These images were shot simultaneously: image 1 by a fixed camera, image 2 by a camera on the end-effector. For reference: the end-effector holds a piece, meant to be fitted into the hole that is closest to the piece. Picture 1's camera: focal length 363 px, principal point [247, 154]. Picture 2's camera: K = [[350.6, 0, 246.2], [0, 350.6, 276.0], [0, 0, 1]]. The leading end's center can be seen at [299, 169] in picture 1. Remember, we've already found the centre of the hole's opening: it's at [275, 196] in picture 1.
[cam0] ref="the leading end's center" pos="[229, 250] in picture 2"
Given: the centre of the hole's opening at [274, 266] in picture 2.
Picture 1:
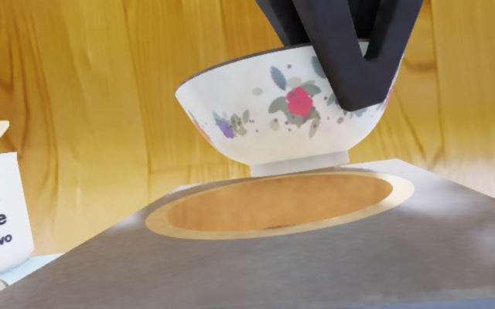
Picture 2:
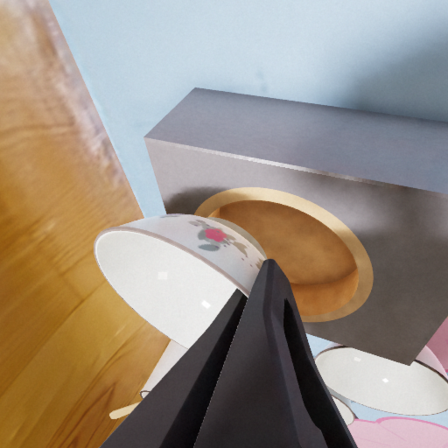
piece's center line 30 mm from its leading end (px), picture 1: [288, 97]
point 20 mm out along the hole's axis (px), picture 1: [267, 140]
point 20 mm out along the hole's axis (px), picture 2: [260, 298]
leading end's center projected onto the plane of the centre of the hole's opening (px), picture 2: [234, 242]
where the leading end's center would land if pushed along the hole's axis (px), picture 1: [301, 182]

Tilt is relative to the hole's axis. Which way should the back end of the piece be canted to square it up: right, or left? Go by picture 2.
It should be canted right.

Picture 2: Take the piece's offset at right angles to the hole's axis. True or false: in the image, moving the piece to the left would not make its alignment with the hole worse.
False

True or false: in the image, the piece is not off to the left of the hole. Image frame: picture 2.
False

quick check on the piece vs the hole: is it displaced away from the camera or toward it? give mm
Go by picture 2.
toward the camera, 2 mm

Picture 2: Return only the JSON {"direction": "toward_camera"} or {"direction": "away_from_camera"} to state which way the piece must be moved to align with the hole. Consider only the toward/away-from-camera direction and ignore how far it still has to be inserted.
{"direction": "away_from_camera"}

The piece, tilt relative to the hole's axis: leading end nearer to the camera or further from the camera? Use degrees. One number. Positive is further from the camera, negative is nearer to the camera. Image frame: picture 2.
-3

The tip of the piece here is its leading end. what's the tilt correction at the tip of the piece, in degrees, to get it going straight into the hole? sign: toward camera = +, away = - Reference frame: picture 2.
-3°

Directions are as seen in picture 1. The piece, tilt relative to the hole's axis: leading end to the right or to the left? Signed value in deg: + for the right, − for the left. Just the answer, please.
1
